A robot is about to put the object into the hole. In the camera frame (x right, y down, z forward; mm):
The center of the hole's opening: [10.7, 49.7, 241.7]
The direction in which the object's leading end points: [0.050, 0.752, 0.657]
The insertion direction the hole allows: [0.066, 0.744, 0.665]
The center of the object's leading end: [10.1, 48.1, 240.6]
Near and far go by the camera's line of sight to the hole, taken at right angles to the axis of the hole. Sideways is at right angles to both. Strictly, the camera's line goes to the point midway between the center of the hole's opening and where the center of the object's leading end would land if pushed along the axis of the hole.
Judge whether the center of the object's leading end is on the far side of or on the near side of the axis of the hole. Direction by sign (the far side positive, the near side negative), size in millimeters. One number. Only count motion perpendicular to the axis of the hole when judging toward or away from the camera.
0.2

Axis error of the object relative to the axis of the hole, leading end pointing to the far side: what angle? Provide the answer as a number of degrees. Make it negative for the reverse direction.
-0.7

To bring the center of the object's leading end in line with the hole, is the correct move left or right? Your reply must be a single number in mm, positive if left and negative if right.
-0.4

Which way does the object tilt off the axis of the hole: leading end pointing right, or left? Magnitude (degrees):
0.9 degrees left
